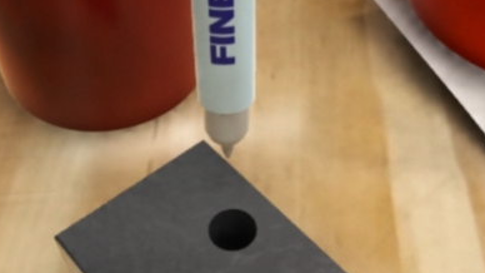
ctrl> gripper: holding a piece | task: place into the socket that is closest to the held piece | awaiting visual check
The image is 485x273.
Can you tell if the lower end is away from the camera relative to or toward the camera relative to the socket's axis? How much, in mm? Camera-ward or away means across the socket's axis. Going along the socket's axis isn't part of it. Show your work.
Lower end at (228, 157), socket at (232, 229)
Gap along the axis ≈ 27.1 mm
Pushed straight in, it lands at (231, 230)
Its miss has a component of 0.9 px toward the camera
Scale that way ≈ 3.79 px/mm
Offset = 0.9 / 3.79 = 0.2 mm
Answer: toward, 0.2 mm
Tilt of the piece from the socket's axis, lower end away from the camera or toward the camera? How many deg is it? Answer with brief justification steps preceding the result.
If it were straight, the piece would be seen about 38° from end-on
It's seen about 48° from end-on
Its rear end leans 48 - 38 = 10° away from the camera, so its lower end points toward the camera
Answer: toward, 10 deg
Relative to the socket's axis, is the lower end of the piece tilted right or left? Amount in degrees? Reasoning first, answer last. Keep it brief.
Lower end at (228, 157)
30 mm back along its center line: (224, 22)
If it were straight, that would be at (223, 42)
The difference has a component of 1.7 px right
At about 6.1 px/mm, that's 1.7 / 6.1 = 0.3 mm
Its rear end leans asin(0.3 / 30) = 1° that way, so its lower end points left
Answer: left, 1 deg
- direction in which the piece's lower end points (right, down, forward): [-0.02, 0.78, 0.62]
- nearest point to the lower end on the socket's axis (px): (229, 156)
